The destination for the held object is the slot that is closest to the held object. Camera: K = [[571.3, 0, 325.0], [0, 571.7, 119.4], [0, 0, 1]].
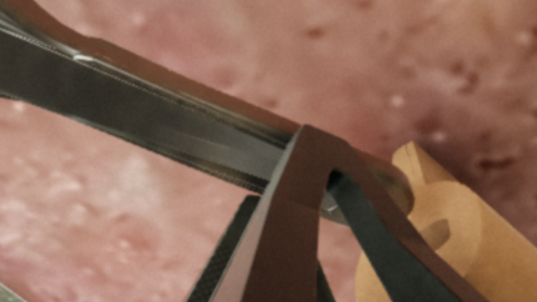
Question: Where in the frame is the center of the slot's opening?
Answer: (413,249)
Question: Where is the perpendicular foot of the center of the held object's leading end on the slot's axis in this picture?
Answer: (392,233)
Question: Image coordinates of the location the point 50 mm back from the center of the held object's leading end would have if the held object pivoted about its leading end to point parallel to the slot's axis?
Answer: (274,103)
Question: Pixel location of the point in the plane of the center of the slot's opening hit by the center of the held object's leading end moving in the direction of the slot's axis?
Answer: (426,227)
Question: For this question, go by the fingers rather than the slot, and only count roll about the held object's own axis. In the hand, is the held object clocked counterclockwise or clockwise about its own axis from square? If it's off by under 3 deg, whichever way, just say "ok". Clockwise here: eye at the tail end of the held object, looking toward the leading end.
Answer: ok
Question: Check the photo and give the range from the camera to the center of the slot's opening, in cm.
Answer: 16.9 cm
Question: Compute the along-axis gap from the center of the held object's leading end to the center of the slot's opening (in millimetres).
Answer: 9 mm
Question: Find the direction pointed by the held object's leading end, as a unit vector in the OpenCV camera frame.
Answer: [0.83, 0.38, 0.42]
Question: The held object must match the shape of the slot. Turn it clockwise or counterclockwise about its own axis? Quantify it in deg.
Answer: counterclockwise, 1 deg
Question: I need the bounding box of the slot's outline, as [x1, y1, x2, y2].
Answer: [379, 219, 450, 278]
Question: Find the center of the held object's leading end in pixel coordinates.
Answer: (406,210)
